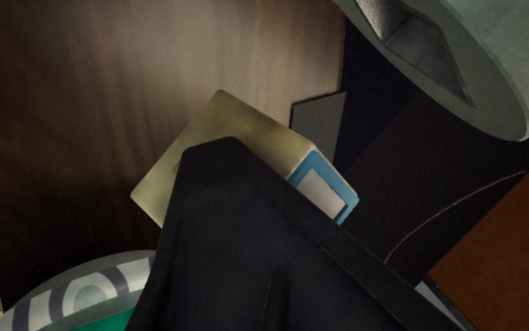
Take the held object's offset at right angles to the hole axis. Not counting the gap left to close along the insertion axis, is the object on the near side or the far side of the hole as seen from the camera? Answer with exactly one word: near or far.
near

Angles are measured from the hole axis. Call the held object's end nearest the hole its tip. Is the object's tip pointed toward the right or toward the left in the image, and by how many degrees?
Toward the left, 8.0°

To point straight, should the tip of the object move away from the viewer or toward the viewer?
toward
